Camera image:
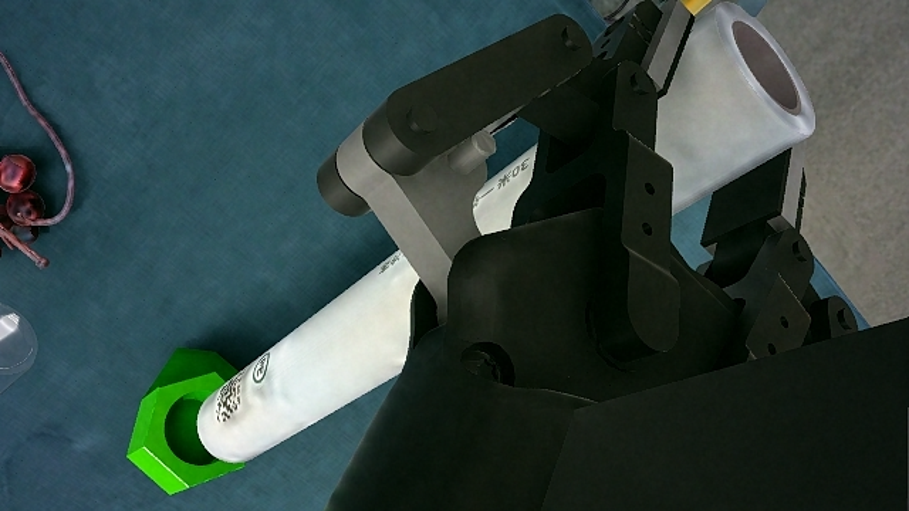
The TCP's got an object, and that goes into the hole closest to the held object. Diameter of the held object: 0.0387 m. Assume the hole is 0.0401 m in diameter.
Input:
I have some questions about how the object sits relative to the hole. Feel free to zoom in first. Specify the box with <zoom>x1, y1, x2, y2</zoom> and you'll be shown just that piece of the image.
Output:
<zoom>130, 251, 390, 511</zoom>
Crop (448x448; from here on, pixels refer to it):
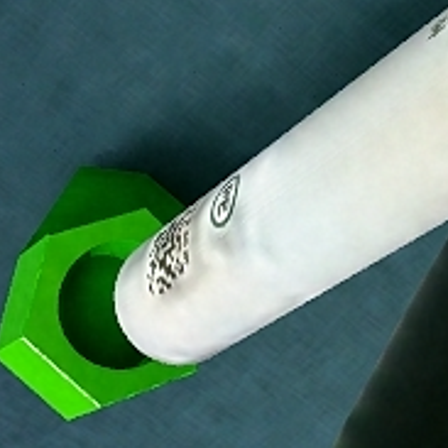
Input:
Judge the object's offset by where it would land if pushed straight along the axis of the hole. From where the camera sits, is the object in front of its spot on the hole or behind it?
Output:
behind
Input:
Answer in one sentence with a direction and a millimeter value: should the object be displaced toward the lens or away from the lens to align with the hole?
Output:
It should be displaced 2.2 mm toward the lens.
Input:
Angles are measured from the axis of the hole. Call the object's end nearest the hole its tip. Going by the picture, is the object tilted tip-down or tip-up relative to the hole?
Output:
tip-down
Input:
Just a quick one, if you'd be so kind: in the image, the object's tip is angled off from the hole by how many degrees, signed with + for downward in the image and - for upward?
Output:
+3.6°
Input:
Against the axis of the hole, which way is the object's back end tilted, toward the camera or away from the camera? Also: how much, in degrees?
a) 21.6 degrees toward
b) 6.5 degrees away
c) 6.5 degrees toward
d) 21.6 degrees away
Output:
b
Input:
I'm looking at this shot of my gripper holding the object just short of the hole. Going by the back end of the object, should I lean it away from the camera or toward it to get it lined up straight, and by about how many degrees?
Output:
Toward the camera, 6.5°
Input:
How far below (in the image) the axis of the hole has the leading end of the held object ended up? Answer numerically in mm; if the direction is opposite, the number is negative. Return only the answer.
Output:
6.5
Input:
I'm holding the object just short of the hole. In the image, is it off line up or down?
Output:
down
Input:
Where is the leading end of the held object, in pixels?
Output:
(177, 299)
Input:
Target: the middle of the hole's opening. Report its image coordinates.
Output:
(123, 303)
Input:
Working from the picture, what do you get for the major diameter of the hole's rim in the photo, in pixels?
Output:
130
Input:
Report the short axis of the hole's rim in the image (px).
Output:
127
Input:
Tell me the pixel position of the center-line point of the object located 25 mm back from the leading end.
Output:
(215, 274)
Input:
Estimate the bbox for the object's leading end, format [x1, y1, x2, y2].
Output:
[113, 236, 238, 366]
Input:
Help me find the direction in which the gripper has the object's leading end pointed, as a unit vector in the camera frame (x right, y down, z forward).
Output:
[-0.62, 0.43, 0.66]
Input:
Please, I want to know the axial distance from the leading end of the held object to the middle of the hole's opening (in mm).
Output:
34.0
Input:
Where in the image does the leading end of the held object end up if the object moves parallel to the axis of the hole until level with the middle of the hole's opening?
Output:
(139, 319)
